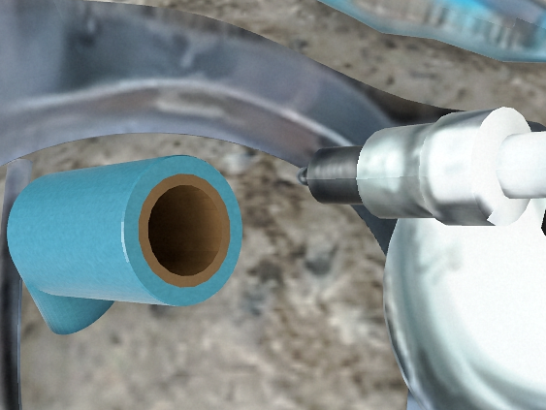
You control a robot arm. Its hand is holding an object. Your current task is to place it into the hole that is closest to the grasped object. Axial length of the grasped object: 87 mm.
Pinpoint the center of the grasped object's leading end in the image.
(301, 176)

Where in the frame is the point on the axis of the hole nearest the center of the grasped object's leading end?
(269, 228)

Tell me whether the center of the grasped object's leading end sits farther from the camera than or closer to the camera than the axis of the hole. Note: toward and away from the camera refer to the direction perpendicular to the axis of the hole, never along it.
farther

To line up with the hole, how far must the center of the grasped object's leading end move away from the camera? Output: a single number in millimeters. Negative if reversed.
-10.7

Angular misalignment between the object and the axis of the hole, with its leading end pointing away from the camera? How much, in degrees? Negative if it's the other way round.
-1.8

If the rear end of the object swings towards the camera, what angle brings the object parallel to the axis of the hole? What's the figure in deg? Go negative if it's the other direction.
1.8

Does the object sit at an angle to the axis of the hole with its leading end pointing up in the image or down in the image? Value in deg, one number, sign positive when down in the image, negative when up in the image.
-1.8

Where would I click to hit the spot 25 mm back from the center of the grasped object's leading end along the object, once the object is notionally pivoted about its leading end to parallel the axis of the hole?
(390, 168)

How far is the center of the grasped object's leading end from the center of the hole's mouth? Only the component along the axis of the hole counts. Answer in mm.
30.0 mm

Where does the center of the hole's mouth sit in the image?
(186, 230)
